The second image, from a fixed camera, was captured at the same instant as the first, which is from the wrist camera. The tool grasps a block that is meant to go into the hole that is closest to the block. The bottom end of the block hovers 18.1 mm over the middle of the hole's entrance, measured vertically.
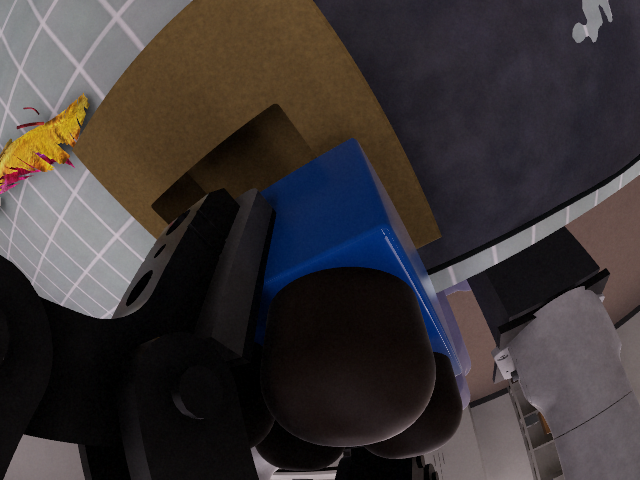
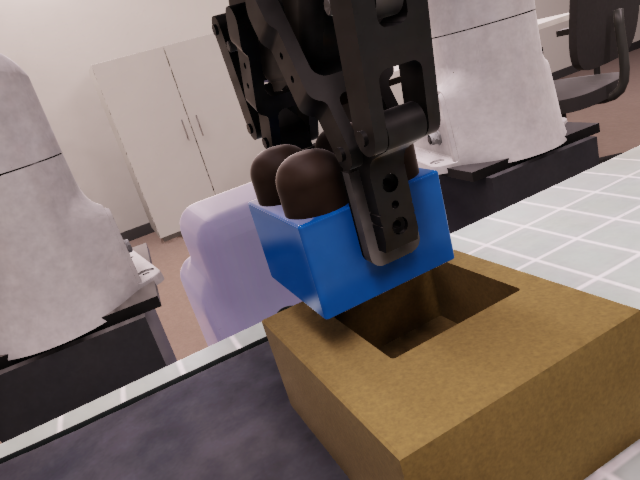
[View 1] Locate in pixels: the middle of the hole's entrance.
(259, 223)

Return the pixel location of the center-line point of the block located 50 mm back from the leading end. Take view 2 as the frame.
(328, 160)

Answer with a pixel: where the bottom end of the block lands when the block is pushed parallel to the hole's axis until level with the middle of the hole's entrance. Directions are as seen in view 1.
(315, 230)

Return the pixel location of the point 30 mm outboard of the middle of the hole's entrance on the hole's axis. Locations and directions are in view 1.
(244, 282)

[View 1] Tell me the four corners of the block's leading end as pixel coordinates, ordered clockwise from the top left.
(186, 241), (354, 135), (431, 281), (294, 335)

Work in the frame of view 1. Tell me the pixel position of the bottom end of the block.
(316, 264)

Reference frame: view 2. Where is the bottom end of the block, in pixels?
(356, 268)

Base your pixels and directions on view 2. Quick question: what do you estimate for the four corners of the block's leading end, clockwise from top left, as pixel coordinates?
(271, 276), (378, 229), (456, 258), (326, 320)

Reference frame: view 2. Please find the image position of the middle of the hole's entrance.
(412, 298)

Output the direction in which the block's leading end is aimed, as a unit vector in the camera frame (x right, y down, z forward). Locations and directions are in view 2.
[0.26, 0.91, 0.34]

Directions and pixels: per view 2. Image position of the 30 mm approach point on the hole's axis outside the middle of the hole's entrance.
(397, 236)

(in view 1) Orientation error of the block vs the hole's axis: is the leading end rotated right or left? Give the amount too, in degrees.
right, 1°

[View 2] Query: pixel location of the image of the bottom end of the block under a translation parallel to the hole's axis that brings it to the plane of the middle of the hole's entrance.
(366, 303)

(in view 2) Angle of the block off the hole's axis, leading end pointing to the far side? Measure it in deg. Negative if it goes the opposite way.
1
